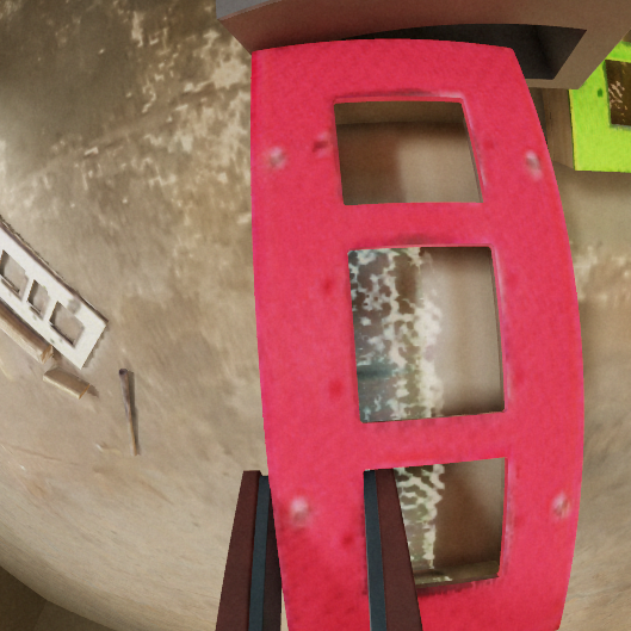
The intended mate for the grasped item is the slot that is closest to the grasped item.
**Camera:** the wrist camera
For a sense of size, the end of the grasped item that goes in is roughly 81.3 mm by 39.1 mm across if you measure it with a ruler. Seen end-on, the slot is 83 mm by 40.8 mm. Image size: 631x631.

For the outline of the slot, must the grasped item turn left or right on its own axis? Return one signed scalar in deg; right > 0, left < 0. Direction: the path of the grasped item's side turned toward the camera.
-11

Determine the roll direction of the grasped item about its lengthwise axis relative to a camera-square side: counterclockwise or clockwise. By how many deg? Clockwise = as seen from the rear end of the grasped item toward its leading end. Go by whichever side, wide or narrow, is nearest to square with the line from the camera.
clockwise, 10°

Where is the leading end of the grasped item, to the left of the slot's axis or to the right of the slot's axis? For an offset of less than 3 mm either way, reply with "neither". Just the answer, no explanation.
left

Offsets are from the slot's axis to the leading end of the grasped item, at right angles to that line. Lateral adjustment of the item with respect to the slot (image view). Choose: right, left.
Right

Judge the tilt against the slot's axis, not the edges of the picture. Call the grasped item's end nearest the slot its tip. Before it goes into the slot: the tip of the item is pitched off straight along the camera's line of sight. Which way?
Away from the lens

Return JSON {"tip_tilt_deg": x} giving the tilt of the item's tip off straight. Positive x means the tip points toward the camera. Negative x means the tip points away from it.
{"tip_tilt_deg": -12}

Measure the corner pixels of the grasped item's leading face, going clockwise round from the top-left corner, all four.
(251, 51), (512, 48), (481, 111), (274, 118)

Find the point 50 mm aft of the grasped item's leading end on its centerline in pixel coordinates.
(403, 200)

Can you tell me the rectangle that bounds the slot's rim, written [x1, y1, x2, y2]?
[328, 29, 587, 93]

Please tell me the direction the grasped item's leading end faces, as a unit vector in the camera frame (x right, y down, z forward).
[-0.07, -1.00, -0.05]

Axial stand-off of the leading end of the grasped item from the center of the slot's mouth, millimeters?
6.6 mm

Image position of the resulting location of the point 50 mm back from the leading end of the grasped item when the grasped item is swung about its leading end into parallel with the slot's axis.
(407, 210)

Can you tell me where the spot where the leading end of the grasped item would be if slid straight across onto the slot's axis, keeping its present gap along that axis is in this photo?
(463, 70)

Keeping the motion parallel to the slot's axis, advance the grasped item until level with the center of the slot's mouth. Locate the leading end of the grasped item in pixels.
(380, 62)
